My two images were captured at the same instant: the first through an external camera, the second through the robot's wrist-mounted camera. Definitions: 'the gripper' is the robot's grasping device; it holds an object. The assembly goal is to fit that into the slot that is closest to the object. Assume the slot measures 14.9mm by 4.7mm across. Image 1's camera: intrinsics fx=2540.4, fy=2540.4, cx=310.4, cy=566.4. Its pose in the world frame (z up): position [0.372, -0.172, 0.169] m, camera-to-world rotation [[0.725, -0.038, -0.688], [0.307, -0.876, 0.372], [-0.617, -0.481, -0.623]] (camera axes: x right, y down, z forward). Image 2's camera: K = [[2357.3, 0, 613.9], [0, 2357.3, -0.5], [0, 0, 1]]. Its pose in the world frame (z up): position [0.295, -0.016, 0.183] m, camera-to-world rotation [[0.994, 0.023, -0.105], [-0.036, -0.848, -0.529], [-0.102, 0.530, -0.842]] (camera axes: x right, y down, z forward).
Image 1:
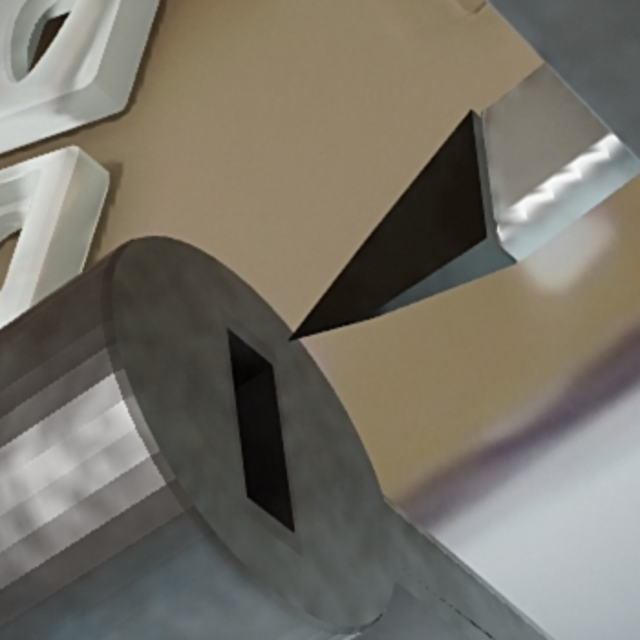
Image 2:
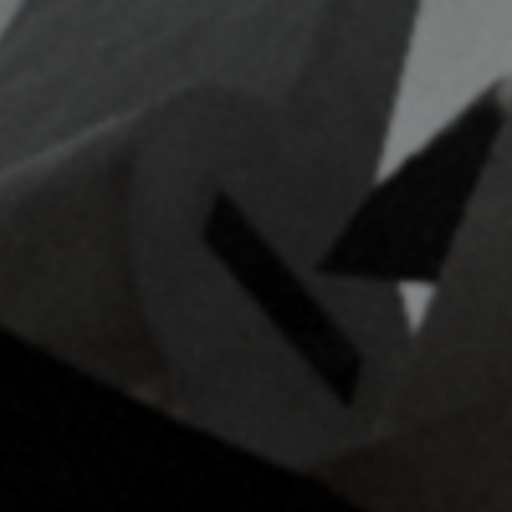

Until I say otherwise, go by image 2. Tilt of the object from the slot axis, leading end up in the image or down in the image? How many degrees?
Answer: Up, 3 deg

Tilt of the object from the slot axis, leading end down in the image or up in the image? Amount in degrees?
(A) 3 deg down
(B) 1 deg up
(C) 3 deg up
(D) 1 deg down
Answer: C

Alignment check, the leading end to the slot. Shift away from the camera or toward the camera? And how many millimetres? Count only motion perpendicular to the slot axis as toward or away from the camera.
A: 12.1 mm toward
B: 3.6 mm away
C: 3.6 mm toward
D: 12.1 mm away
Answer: B

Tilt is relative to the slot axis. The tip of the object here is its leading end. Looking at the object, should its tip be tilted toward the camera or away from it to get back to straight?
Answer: toward

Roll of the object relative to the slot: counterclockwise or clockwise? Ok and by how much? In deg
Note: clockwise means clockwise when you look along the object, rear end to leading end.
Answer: Clockwise, 6 deg

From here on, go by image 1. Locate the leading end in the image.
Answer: (286, 342)

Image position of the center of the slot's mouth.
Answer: (260, 428)

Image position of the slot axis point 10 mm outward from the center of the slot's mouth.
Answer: (386, 348)

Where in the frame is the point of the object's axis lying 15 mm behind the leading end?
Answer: (468, 203)

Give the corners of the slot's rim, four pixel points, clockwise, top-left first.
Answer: (226, 326), (272, 365), (295, 534), (246, 496)

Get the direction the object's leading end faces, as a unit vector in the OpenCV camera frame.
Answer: [-0.72, 0.51, 0.47]

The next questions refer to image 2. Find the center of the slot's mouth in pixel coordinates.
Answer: (285, 300)

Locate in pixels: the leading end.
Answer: (312, 272)

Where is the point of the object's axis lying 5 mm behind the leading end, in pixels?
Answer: (381, 246)

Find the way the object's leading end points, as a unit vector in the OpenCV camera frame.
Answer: [-0.83, 0.35, 0.43]

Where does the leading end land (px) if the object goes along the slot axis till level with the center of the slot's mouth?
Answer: (250, 300)

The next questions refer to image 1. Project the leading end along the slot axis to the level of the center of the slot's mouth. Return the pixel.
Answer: (230, 378)

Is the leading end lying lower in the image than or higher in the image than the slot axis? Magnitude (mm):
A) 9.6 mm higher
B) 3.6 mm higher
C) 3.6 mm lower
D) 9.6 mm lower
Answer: B

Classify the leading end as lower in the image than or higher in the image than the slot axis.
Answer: Higher
